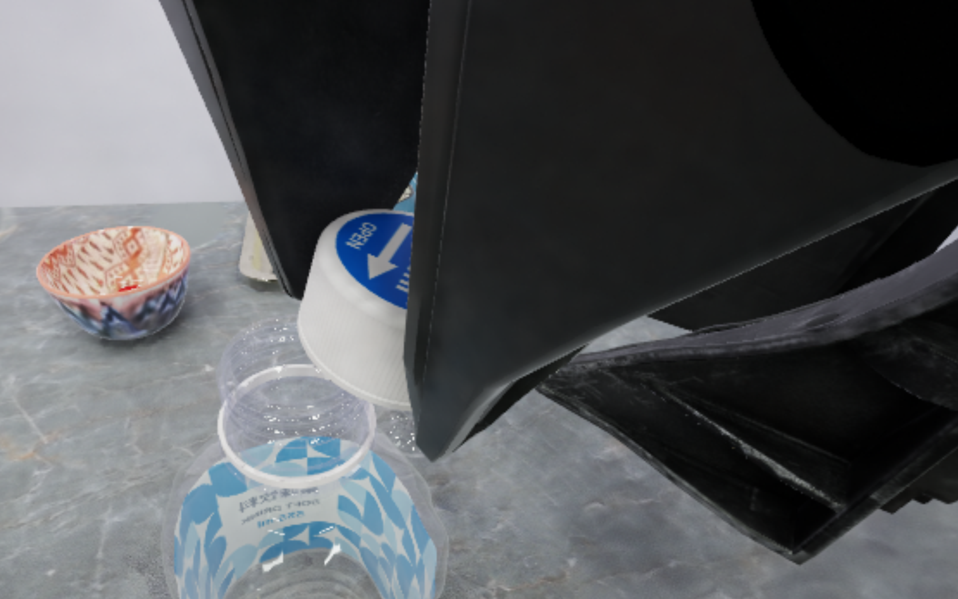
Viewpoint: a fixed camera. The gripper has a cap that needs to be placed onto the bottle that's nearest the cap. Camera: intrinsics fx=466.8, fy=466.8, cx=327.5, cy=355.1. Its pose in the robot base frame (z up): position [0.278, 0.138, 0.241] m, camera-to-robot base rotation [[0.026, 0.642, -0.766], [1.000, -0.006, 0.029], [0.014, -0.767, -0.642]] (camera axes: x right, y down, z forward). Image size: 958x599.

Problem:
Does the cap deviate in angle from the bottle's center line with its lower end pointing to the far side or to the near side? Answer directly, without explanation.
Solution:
Far side

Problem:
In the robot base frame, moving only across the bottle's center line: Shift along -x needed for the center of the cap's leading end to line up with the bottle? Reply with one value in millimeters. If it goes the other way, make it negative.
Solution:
2.0

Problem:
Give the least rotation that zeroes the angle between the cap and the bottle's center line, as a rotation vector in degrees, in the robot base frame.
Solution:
[11, -5, 0]

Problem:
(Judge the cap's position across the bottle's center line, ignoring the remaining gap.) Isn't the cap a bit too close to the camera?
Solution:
Yes

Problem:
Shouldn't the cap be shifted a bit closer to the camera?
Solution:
No
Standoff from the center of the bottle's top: 5.4 mm

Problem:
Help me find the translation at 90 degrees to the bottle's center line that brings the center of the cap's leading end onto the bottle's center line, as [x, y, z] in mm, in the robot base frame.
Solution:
[-2.0, -15.1, 0.0]
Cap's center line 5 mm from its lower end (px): x=400, y=312
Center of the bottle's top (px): x=297, y=354
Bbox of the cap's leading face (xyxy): [297, 278, 480, 411]
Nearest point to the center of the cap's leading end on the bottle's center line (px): x=296, y=329
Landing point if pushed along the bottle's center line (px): x=387, y=361
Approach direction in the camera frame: [-0.01, 0.77, 0.64]
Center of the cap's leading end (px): x=390, y=336
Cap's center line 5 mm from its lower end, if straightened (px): x=393, y=310

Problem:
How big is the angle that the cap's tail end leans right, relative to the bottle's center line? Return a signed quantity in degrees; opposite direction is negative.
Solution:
11

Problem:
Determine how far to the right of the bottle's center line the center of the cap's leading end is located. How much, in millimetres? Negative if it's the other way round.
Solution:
15.2

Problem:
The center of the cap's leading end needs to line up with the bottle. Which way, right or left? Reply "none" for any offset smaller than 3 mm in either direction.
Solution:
Left

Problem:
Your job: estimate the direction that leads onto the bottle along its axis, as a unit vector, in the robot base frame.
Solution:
[0.00, 0.00, -1.00]
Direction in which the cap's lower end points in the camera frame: [-0.21, 0.69, 0.69]
